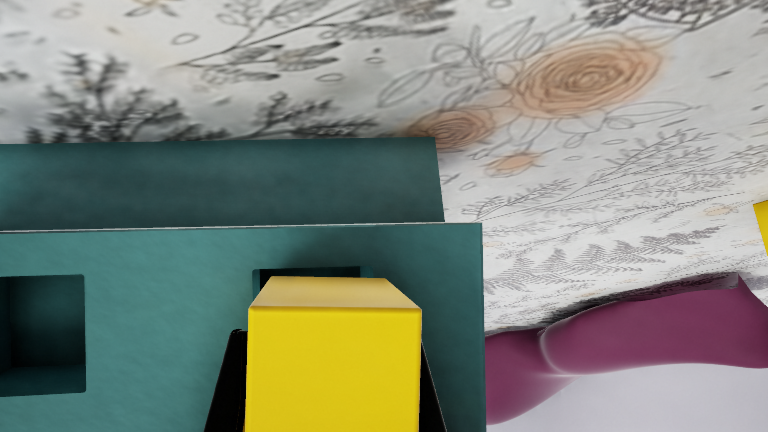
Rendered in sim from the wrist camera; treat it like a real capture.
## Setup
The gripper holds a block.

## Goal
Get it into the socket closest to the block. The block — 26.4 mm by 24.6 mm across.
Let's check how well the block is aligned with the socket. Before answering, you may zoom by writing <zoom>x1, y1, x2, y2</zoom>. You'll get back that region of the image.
<zoom>160, 162, 430, 432</zoom>
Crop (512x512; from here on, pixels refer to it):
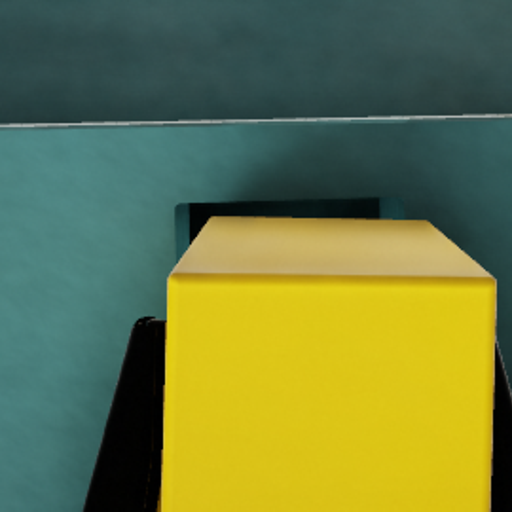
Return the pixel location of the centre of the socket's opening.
[293, 307]
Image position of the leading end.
[317, 319]
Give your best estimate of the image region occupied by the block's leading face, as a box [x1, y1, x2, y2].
[203, 215, 429, 422]
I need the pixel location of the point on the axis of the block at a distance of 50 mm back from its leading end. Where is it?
[330, 430]
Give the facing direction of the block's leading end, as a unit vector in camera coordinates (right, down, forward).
[-0.11, 0.00, 0.99]
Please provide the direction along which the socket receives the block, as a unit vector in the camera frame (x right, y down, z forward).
[-0.14, 0.01, 0.99]
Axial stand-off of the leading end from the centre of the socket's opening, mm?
Hard to tell when looking along the axis: probably 0 to 4 mm. A side view would help.
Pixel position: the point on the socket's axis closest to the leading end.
[293, 308]
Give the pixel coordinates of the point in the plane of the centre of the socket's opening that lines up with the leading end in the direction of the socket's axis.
[316, 317]
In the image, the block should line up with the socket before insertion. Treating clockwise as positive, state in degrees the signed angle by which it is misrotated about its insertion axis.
+3°
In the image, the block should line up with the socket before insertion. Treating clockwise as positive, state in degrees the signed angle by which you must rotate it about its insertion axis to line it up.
-3°
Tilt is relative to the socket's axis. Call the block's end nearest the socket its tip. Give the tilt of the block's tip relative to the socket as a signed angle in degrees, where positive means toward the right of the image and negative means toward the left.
+2°
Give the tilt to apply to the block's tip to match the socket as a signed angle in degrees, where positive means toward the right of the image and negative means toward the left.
-2°
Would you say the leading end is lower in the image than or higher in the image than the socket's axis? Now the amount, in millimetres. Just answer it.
lower, 1.4 mm
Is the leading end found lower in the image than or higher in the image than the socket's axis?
lower
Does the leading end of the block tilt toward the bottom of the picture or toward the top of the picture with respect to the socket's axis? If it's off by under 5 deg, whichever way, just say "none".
none
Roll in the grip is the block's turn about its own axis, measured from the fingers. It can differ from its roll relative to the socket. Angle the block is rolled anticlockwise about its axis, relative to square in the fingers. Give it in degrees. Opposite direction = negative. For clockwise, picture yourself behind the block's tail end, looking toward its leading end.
-1
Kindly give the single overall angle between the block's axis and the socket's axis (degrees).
2 deg
